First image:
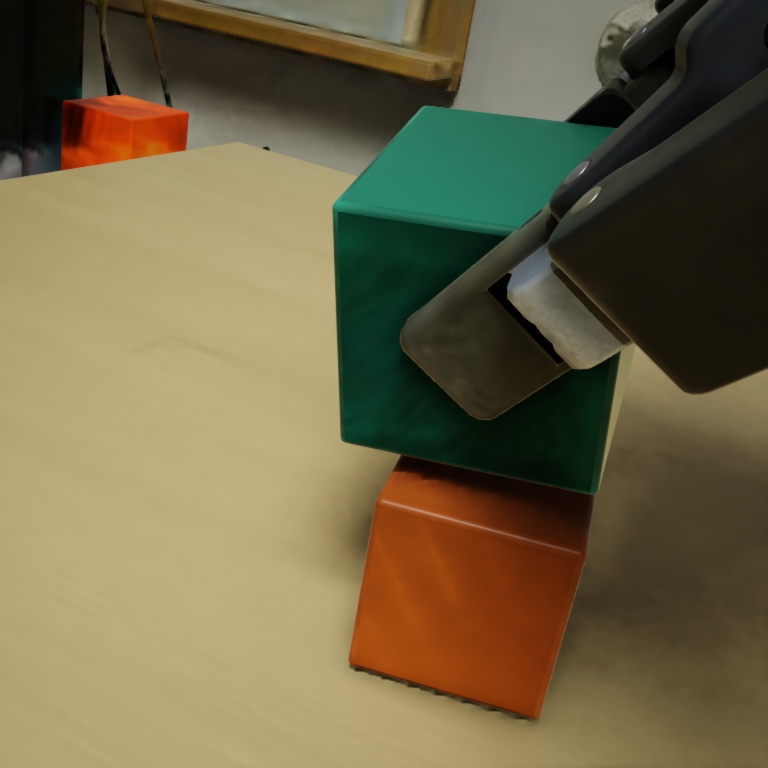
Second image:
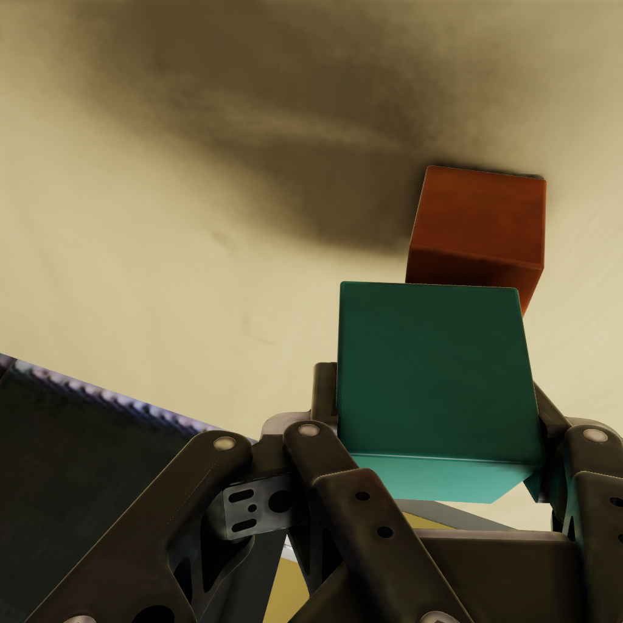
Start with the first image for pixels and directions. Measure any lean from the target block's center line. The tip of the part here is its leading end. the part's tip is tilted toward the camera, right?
no

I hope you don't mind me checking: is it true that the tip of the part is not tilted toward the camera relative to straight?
Yes

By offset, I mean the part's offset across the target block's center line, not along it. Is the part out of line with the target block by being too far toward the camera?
No

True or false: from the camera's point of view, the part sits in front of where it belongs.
False

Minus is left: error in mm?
-3.7 mm

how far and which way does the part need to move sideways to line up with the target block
3.7 mm right

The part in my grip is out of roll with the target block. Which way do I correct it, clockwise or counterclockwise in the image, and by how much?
Counterclockwise, by 3°.

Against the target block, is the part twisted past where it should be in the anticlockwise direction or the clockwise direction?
clockwise

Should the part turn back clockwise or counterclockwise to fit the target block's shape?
counterclockwise

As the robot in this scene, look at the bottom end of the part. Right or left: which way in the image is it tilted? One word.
right

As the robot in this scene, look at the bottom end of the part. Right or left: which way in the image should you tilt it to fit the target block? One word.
left

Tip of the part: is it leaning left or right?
Right.
